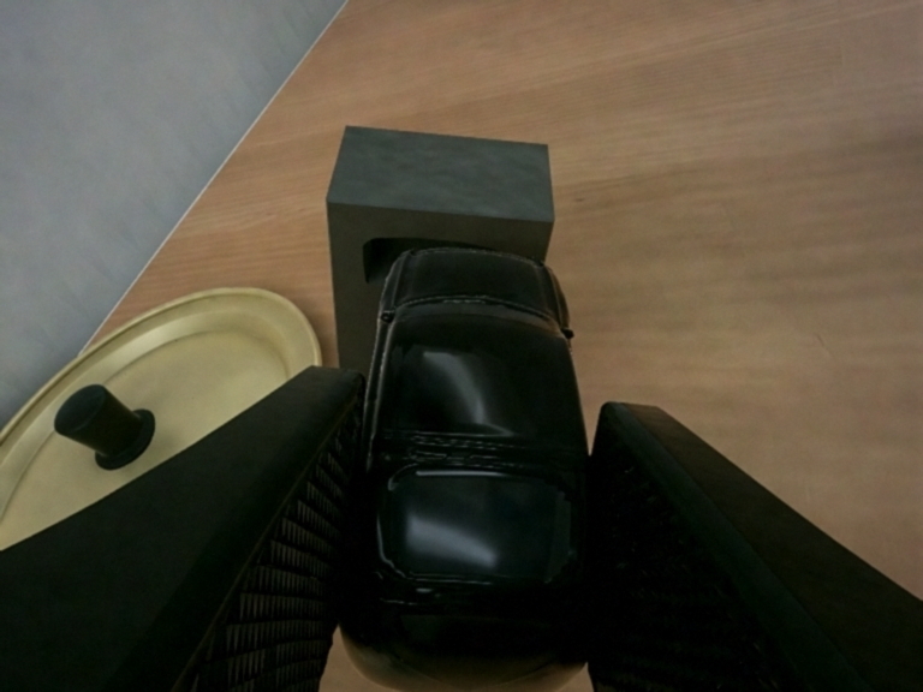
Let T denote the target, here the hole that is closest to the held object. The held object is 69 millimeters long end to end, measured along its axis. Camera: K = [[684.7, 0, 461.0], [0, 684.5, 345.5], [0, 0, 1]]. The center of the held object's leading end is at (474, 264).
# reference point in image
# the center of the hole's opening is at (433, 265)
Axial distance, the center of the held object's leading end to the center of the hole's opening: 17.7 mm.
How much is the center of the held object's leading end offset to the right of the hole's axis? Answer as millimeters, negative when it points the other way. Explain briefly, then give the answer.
Leading end at (474, 264), hole at (433, 265)
Gap along the axis ≈ 17.7 mm
Pushed straight in, it lands at (476, 201)
Its miss has a component of 38.9 px to the right
Scale that way ≈ 5.14 px/mm
Offset = 38.9 / 5.14 = 7.6 mm
So: 7.6
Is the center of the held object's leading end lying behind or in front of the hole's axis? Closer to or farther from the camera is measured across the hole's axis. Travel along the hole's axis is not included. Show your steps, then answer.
Leading end at (474, 264), hole at (433, 265)
Gap along the axis ≈ 17.7 mm
Pushed straight in, it lands at (476, 201)
Its miss has a component of 67.0 px toward the viewer
Scale that way ≈ 4.06 px/mm
Offset = 67.0 / 4.06 = 16.5 mm
So: in front
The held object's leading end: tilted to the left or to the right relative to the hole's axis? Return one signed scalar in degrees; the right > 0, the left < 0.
0
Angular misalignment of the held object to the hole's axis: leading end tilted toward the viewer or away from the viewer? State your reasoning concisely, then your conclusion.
Leading end at (474, 264)
50 mm back along its center line: (469, 520)
If it were straight, that would be at (466, 540)
The difference has a component of 19.0 px toward the viewer
At about 4.02 px/mm, that's 19.0 / 4.02 = 4.7 mm
Its tail end leans asin(4.7 / 50) = 5° that way, so its leading end points away from the viewer
So: away
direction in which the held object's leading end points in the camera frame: [0.03, -0.68, 0.74]
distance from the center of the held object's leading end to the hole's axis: 18.2 mm
